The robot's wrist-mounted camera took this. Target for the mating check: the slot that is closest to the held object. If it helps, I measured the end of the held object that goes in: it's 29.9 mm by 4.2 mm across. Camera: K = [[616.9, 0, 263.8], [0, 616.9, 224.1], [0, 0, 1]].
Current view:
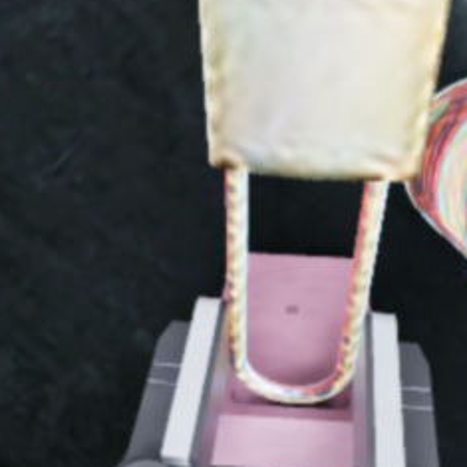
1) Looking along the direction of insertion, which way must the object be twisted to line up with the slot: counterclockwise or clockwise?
counterclockwise
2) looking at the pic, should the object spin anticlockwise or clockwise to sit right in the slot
anticlockwise
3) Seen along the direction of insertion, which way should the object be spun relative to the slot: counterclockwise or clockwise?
It should be spun counterclockwise.
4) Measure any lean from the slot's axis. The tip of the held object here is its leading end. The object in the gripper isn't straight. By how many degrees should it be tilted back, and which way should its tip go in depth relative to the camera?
6.6°, tip toward the camera
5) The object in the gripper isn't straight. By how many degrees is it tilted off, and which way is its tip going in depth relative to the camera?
6.6°, tip away from the camera
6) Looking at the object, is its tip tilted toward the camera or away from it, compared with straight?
away
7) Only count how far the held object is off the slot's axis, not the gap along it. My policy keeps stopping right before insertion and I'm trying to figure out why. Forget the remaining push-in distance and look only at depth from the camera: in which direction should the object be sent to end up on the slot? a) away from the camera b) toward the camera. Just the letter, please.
a
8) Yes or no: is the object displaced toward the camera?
Yes
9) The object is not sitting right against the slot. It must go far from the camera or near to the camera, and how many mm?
Far from the camera, by 4.9 mm.
